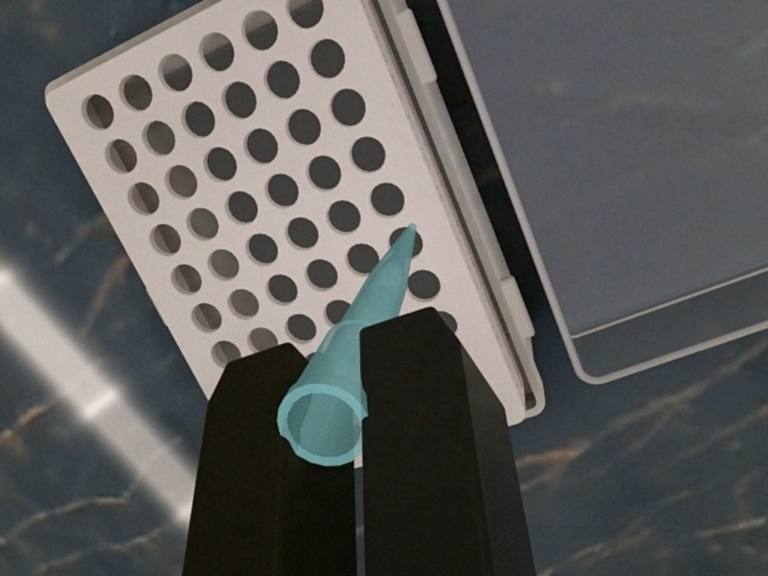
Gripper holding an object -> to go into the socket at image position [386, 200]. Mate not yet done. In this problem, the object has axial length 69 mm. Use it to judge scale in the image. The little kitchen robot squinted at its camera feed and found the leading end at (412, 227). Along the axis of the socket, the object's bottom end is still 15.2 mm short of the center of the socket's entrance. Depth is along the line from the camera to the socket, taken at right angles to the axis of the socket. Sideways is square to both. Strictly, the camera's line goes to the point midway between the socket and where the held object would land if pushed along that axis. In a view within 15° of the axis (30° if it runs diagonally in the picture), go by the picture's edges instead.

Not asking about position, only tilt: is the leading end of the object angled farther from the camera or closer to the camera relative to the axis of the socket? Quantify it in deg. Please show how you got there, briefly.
Leading end at (412, 227)
50 mm back along its center line: (361, 338)
If it were straight, that would be at (363, 330)
The difference has a component of 7.3 px farther from the camera
At about 7.24 px/mm, that's 7.3 / 7.24 = 1.0 mm
Its back end leans asin(1.0 / 50) = 1° that way, so its leading end points closer to the camera
Final answer: Closer, 1°
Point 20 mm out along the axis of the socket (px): (369, 223)
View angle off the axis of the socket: 16°
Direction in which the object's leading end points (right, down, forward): [0.17, -0.36, 0.92]
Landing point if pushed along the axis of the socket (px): (421, 209)
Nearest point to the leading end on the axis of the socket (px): (374, 217)
